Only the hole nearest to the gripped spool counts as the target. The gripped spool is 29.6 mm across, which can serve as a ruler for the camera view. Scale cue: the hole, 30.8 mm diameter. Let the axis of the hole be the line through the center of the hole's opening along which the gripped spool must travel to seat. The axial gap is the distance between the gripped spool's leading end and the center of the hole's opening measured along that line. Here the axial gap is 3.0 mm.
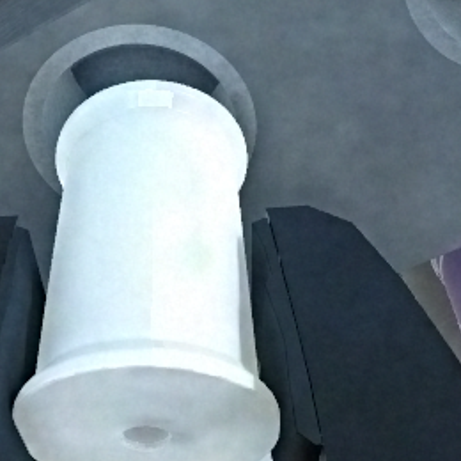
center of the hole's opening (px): (138, 132)
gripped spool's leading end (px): (151, 159)
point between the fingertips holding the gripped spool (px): (146, 269)
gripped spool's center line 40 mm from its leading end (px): (147, 379)
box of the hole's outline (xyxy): [41, 43, 236, 209]
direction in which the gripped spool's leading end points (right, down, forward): [-0.02, -0.65, 0.76]
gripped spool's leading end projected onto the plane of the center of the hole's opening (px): (152, 148)

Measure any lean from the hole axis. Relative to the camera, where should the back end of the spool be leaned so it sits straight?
Toward the camera

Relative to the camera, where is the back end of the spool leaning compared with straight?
Away from the camera

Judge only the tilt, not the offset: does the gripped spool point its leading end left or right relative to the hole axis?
left

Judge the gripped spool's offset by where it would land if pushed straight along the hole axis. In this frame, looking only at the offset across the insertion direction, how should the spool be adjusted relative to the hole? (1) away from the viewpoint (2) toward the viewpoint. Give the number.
2

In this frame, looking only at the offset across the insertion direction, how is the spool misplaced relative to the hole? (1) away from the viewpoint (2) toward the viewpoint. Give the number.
1
